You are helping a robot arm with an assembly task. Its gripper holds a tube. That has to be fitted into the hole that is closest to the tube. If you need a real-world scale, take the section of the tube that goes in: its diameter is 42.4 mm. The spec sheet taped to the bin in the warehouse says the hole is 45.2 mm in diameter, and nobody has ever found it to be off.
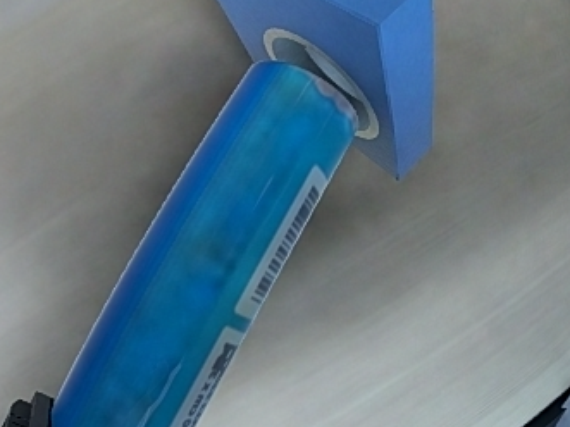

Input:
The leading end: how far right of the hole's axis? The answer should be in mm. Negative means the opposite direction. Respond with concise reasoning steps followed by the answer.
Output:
Leading end at (304, 97), hole at (319, 85)
Gap along the axis ≈ 7.6 mm
Pushed straight in, it lands at (319, 83)
Its miss has a component of 1.9 px left
Scale that way ≈ 2.87 px/mm
Offset = 1.9 / 2.87 = 0.7 mm
Final answer: -0.7

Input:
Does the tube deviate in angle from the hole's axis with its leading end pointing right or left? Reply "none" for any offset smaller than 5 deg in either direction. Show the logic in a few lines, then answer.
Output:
Leading end at (304, 97)
50 mm back along its center line: (231, 220)
If it were straight, that would be at (204, 201)
The difference has a component of 32.1 px right
At about 3.01 px/mm, that's 32.1 / 3.01 = 10.7 mm
Its tail end leans asin(10.7 / 50) = 12° that way, so its leading end points left
Final answer: Left

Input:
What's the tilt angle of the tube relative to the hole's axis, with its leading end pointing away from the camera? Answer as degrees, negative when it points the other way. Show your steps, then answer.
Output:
If it were straight, the tube would be seen about 74° from end-on
It's seen about 66° from end-on
Its tail end leans 74 - 66 = 8° towards the camera, so its leading end points away from the camera
Final answer: 8
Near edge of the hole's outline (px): (336, 69)
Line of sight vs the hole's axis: 72 deg
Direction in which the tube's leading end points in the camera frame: [0.49, -0.87, -0.02]
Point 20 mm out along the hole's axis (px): (281, 123)
